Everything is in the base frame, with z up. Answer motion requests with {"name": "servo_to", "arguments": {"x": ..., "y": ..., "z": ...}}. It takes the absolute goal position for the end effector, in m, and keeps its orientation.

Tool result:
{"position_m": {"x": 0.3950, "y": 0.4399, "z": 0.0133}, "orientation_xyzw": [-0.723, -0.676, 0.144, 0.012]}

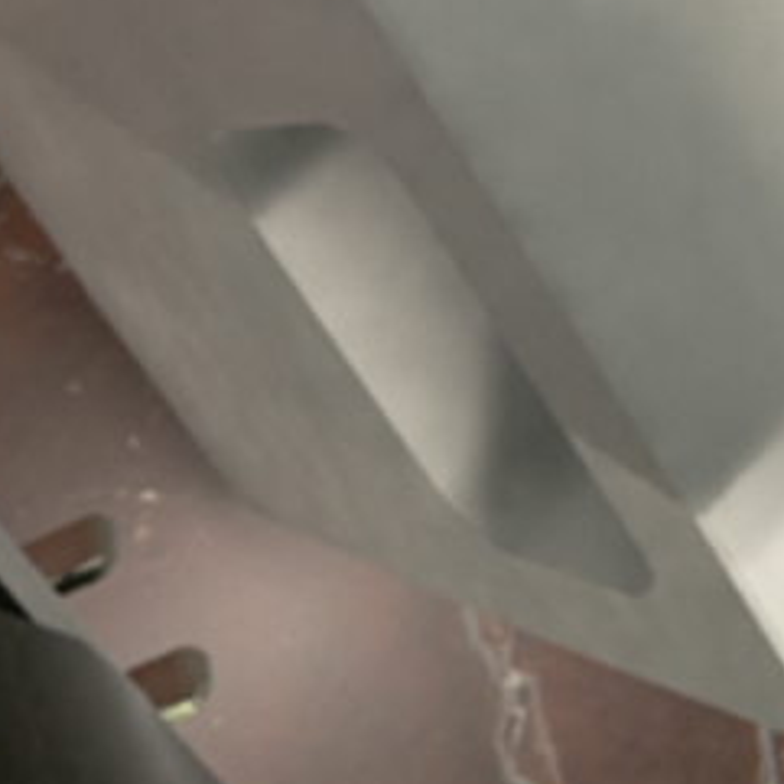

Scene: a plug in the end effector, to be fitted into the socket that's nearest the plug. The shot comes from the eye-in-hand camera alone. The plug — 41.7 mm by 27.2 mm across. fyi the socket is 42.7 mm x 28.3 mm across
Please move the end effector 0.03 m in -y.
{"name": "servo_to", "arguments": {"x": 0.3950, "y": 0.4099, "z": 0.0133}}
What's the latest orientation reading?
[-0.723, -0.676, 0.144, 0.012]
